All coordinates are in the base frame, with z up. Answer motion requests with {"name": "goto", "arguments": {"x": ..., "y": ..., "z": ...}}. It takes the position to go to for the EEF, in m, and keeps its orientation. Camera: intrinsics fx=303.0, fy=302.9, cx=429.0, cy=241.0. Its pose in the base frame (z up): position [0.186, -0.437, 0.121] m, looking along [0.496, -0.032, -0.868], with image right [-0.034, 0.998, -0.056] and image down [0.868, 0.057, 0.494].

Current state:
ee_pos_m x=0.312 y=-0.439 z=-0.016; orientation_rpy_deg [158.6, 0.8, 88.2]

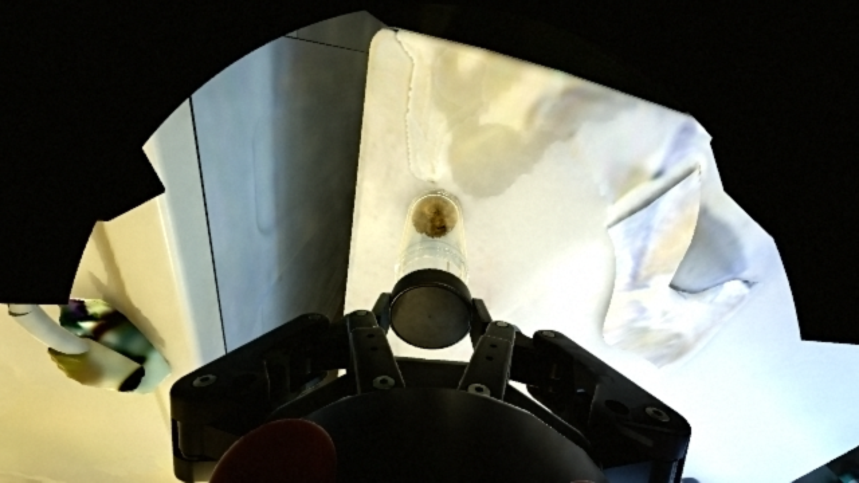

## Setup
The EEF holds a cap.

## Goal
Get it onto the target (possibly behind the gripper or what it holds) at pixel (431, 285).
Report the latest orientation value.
[158.6, 0.8, 88.2]
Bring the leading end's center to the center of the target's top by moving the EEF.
{"name": "goto", "arguments": {"x": 0.301, "y": -0.440, "z": -0.019}}
